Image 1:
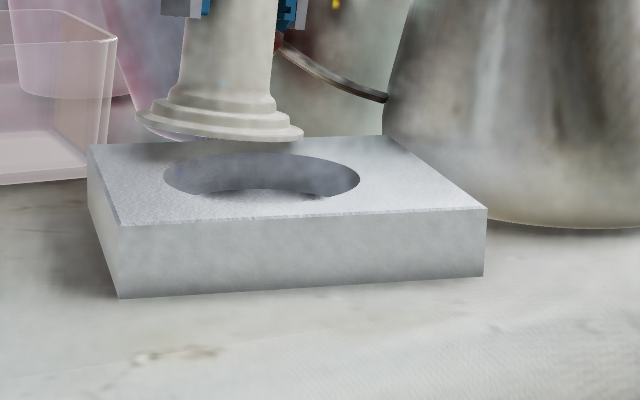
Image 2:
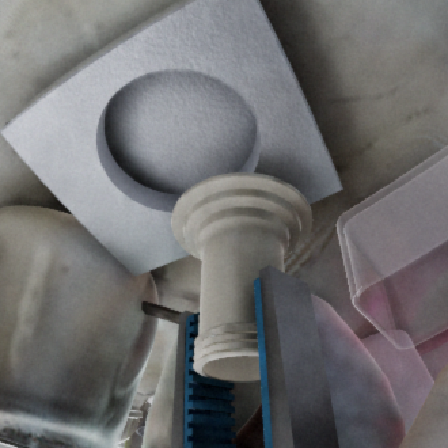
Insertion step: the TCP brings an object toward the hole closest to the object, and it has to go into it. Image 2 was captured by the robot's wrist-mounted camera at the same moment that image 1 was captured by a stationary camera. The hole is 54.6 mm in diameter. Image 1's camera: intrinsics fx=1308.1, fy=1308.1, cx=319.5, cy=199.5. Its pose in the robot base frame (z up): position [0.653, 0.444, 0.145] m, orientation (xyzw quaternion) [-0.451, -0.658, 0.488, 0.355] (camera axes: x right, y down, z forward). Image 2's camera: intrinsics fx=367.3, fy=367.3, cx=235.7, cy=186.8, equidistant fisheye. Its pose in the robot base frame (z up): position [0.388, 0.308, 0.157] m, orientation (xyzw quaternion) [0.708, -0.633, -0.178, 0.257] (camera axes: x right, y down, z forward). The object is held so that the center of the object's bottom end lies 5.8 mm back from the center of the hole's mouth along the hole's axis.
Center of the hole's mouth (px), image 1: [261, 175]
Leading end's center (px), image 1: [219, 128]
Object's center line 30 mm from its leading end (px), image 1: [230, 28]
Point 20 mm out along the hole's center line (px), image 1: [263, 105]
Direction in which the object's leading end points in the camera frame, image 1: [-0.12, 0.98, 0.16]
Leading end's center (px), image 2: [241, 224]
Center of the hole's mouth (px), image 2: [177, 148]
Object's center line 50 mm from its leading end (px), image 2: [244, 357]
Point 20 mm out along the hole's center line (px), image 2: [173, 184]
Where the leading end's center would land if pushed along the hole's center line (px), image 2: [240, 214]
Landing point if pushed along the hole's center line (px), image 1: [219, 146]
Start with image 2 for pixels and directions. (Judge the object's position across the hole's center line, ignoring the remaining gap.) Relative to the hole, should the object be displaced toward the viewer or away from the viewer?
Toward the viewer
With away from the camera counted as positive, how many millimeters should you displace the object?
-29 mm
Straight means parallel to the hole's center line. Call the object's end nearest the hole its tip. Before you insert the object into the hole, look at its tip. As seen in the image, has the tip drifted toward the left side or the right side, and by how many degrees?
The right side, 4 degrees
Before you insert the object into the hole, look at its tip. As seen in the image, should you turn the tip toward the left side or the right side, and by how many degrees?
The left side, 4 degrees
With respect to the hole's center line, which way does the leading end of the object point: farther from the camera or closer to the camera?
Closer
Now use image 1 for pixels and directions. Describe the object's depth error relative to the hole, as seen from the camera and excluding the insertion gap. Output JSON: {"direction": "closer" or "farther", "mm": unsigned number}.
{"direction": "farther", "mm": 34}
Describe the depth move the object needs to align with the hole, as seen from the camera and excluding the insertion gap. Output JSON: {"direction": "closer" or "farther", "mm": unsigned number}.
{"direction": "closer", "mm": 34}
